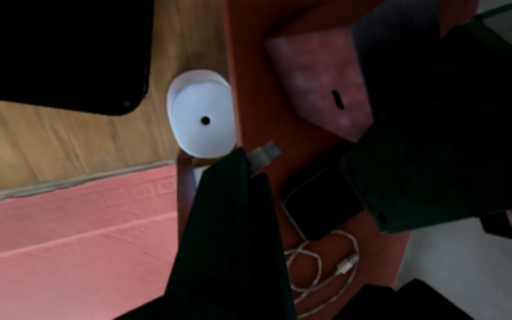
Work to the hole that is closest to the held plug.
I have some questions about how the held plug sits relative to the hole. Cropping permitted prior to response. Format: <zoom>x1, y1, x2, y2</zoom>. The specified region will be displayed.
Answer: <zoom>260, 60, 420, 220</zoom>
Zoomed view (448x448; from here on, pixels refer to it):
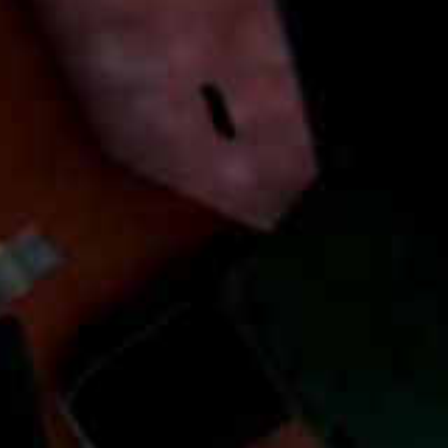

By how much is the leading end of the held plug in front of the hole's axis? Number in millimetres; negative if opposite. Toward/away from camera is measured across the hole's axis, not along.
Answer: 4.5

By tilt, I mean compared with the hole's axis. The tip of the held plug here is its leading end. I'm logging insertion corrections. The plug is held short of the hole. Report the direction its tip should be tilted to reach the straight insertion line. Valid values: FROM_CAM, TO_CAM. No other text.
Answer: FROM_CAM

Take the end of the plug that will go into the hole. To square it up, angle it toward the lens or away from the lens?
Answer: Away from the lens

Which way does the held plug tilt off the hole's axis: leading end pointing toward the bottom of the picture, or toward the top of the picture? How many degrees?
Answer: 1 deg up

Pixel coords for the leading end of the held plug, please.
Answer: [47, 241]

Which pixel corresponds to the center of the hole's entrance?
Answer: [218, 111]

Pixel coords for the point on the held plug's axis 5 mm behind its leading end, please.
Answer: [24, 257]

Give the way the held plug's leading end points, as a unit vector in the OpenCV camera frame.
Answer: [0.80, -0.56, -0.19]

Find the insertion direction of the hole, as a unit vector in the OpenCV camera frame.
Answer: [0.82, -0.57, 0.04]

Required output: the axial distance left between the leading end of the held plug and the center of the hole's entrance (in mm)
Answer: 39.7

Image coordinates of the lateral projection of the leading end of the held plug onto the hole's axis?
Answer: [39, 235]

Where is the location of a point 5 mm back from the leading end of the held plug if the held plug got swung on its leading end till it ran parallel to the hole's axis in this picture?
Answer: [24, 257]

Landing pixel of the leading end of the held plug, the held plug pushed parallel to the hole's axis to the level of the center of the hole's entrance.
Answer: [234, 113]
